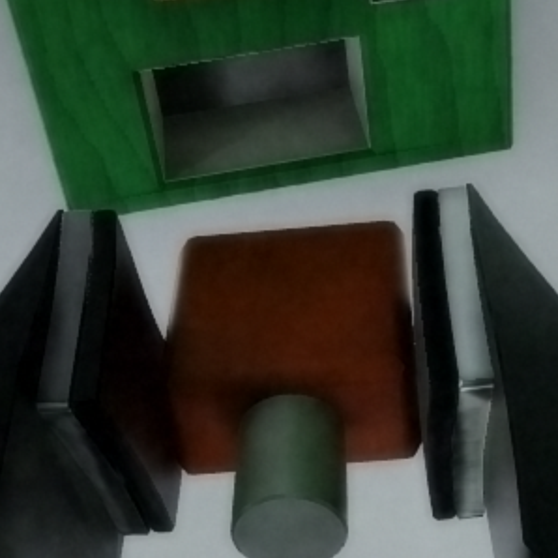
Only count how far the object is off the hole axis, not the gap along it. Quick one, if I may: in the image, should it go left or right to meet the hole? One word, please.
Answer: left
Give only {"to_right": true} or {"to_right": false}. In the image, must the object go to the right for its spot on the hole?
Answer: {"to_right": false}
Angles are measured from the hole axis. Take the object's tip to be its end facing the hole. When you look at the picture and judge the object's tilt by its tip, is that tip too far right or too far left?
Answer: The tip is too far right.
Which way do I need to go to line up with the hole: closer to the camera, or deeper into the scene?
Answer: Closer to the camera.
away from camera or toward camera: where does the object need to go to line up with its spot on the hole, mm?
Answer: toward camera, 7 mm
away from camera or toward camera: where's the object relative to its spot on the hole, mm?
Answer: away from camera, 7 mm
